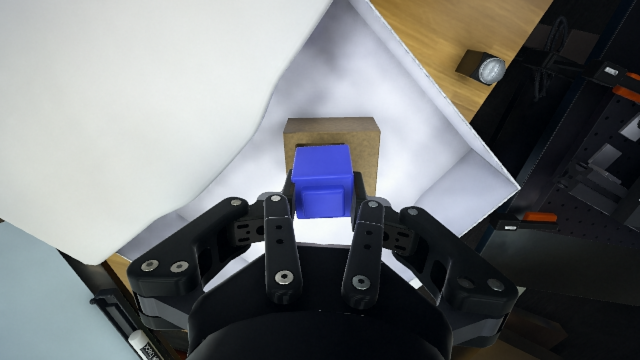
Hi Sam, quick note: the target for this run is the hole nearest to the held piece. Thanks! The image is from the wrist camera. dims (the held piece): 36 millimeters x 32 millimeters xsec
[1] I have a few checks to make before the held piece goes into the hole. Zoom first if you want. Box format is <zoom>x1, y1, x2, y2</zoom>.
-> <zoom>260, 120, 400, 260</zoom>
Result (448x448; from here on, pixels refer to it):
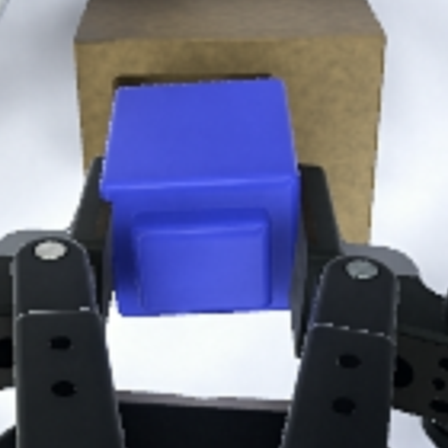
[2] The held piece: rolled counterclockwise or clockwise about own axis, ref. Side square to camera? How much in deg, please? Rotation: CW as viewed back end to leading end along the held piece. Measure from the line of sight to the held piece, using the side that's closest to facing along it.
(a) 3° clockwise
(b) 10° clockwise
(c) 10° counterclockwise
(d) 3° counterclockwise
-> d
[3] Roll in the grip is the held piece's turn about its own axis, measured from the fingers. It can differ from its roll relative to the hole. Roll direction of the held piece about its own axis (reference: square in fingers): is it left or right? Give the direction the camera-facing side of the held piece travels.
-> Left
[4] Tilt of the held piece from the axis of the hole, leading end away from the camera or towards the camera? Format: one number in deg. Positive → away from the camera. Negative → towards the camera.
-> -6
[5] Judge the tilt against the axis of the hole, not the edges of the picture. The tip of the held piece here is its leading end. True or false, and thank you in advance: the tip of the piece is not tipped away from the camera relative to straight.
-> True
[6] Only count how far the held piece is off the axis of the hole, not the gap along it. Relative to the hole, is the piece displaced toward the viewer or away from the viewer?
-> Toward the viewer
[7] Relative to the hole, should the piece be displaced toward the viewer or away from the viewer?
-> Away from the viewer
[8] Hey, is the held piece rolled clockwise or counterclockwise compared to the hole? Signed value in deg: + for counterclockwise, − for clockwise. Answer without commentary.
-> 3
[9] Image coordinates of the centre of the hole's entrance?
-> (194, 139)
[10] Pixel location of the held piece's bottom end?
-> (203, 144)
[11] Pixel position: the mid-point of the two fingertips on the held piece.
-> (205, 203)
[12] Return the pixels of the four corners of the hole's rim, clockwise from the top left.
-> (112, 75), (274, 72), (271, 200), (120, 202)
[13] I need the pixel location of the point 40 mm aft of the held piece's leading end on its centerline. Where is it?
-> (203, 255)
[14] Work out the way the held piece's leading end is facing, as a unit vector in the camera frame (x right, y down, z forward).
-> [0.01, -0.56, 0.83]
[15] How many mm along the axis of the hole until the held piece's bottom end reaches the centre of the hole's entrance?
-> 12 mm
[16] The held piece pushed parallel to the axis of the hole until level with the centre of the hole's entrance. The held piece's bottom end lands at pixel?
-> (203, 122)
